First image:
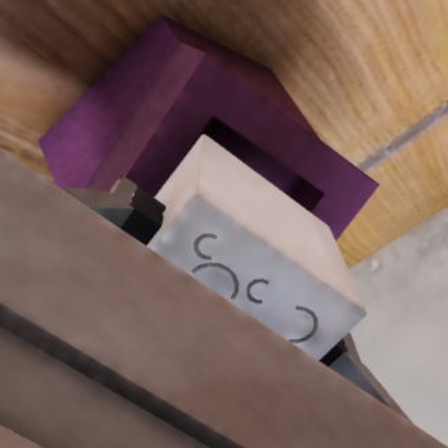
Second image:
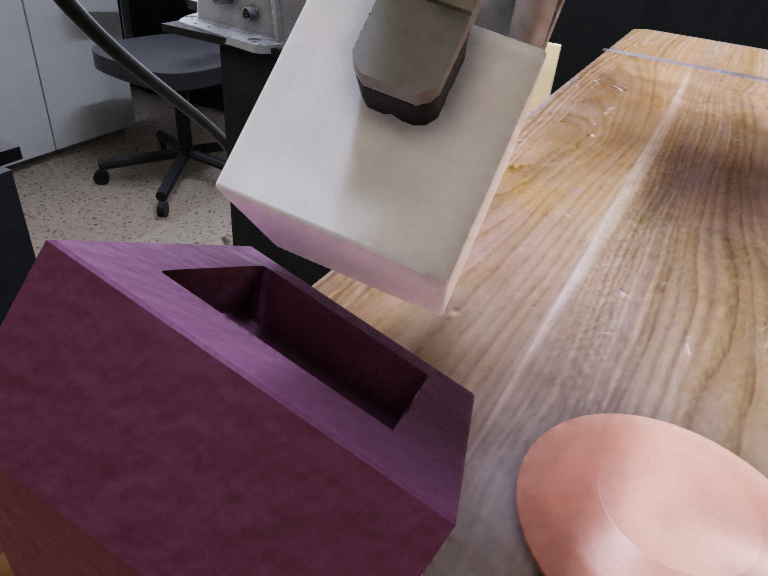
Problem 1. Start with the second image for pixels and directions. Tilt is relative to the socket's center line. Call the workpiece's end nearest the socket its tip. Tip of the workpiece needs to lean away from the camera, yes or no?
Yes
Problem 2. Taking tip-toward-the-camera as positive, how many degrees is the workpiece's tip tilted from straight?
16 degrees
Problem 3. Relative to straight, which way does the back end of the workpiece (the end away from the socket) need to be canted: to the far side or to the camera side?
Camera side
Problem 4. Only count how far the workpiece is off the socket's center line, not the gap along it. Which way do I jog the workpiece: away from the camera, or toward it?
toward
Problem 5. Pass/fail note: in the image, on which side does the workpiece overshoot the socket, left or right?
Left
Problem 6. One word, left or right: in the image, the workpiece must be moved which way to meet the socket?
right
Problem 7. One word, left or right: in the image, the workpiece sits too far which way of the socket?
left
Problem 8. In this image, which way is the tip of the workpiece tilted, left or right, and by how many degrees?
Right, 7 degrees
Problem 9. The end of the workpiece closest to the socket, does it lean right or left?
It leans right.
